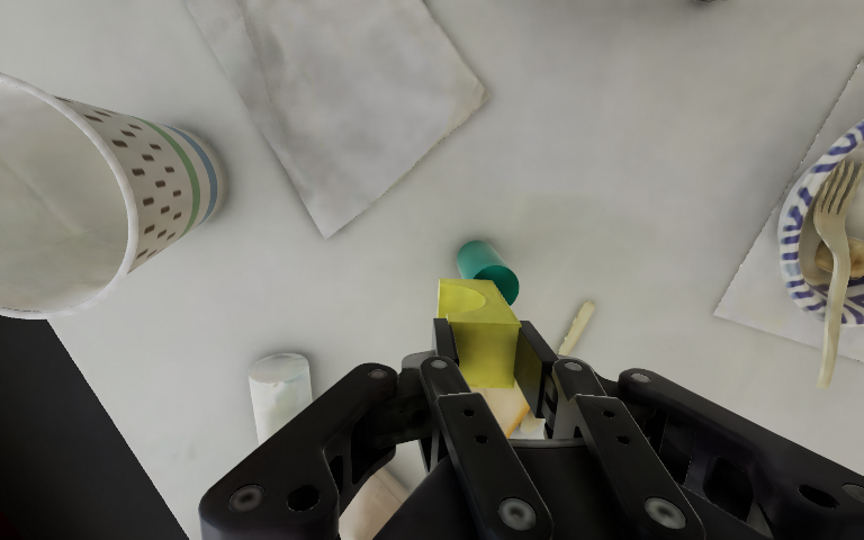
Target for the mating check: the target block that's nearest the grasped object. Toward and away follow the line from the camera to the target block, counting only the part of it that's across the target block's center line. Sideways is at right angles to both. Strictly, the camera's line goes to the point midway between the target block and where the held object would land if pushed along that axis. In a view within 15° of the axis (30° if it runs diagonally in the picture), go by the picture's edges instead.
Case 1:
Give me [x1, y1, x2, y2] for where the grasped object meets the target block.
[390, 220, 600, 430]
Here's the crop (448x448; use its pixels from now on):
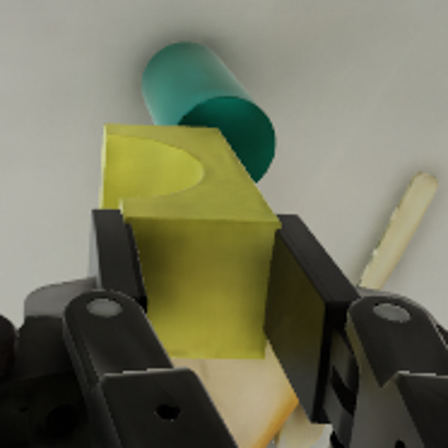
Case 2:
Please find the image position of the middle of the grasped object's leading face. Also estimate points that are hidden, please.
x=157, y=179
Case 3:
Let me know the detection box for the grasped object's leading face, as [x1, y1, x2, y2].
[97, 122, 218, 232]
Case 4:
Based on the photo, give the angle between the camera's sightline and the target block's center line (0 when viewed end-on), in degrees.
25
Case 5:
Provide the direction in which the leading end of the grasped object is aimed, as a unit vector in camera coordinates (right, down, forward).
[-0.05, -0.27, 0.96]
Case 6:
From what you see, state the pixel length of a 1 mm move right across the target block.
3.8
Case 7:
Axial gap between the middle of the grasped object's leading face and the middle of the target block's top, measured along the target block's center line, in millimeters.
4 mm
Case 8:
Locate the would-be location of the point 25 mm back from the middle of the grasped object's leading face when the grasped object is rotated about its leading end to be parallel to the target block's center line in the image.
x=173, y=221
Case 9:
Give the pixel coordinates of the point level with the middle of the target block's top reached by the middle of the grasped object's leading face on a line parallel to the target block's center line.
x=154, y=173
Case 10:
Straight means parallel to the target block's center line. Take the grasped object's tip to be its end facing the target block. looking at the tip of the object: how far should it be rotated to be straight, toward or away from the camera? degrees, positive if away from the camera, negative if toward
-3°
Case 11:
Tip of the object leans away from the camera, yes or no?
Yes
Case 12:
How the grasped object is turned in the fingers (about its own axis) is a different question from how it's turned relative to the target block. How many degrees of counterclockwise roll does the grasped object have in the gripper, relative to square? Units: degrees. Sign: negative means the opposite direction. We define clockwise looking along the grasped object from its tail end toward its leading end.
0
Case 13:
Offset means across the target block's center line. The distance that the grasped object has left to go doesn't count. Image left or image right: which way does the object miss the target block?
Image left
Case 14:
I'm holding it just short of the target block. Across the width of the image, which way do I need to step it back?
To the right.
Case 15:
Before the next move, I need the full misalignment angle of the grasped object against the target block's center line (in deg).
3
